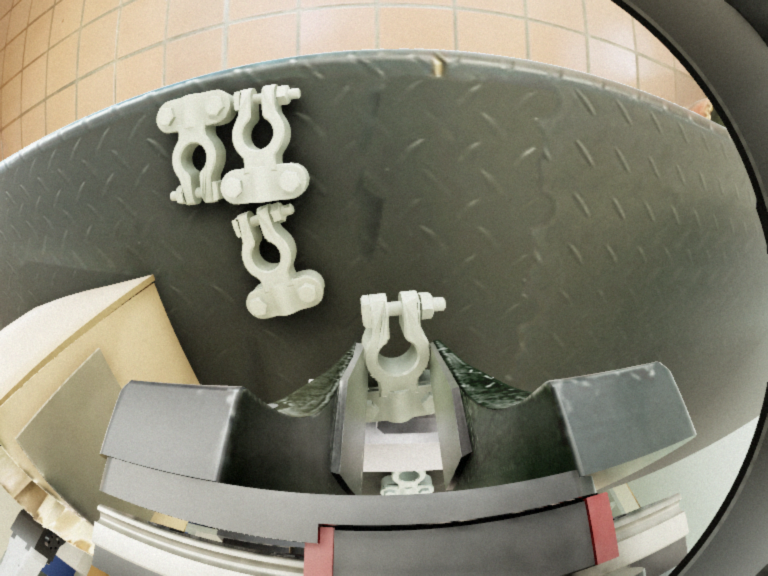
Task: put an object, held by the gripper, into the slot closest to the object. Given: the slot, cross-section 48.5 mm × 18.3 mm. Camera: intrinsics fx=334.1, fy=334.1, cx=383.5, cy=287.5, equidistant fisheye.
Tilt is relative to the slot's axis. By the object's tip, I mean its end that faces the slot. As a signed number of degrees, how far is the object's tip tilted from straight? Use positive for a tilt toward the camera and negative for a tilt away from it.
+17°
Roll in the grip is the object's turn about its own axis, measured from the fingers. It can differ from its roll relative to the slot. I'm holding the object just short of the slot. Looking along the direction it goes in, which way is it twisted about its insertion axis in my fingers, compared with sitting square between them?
Counterclockwise
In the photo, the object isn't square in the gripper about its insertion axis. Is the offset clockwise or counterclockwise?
Counterclockwise
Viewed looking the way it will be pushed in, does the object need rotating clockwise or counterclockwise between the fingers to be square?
clockwise
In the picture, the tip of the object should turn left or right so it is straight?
left
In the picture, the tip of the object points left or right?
right
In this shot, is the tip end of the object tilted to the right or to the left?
It's tilted to the right.
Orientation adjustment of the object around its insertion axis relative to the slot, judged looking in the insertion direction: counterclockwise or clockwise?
clockwise
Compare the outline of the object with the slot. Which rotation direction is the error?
Counterclockwise
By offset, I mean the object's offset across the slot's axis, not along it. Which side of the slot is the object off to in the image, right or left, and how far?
Left, 13.4 mm
